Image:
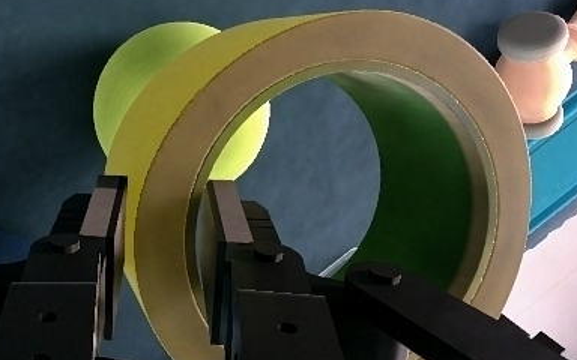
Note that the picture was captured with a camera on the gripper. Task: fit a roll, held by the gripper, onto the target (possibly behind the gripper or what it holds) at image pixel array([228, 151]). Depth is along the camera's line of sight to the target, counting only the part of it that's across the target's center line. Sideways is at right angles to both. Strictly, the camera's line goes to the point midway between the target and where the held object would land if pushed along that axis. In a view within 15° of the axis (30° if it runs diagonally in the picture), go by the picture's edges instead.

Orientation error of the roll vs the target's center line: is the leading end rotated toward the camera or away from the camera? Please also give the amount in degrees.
26 degrees away

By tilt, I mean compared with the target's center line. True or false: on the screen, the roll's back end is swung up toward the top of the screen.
True

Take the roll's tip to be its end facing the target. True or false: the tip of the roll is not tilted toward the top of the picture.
True

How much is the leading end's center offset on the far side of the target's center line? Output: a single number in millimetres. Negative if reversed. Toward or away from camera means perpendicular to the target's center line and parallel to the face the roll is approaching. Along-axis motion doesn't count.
0

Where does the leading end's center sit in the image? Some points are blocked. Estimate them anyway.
[270, 185]

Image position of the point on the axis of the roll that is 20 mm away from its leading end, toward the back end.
[297, 200]

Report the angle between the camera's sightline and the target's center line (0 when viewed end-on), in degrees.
47

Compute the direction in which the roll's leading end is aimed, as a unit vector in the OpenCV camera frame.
[-0.21, -0.15, 0.97]

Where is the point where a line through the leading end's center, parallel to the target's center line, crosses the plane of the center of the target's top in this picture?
[229, 151]

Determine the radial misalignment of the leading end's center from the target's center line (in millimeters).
0
